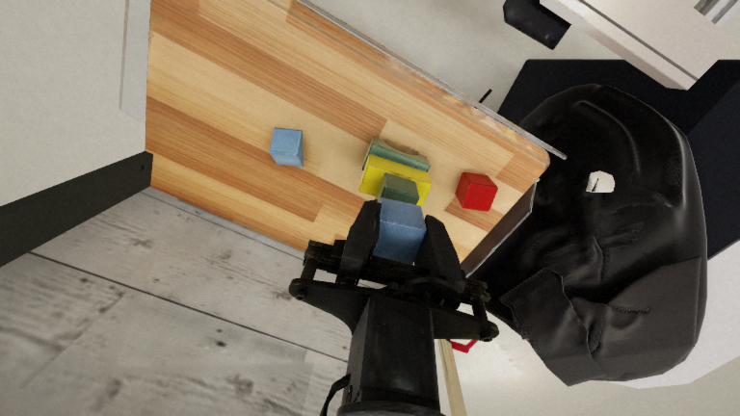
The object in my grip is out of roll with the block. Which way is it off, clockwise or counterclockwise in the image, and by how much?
Counterclockwise, by 5°.
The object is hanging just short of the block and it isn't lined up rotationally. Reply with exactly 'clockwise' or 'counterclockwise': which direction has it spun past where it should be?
counterclockwise
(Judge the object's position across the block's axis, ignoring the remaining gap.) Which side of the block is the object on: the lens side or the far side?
the lens side
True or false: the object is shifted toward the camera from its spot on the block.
True
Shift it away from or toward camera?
Away
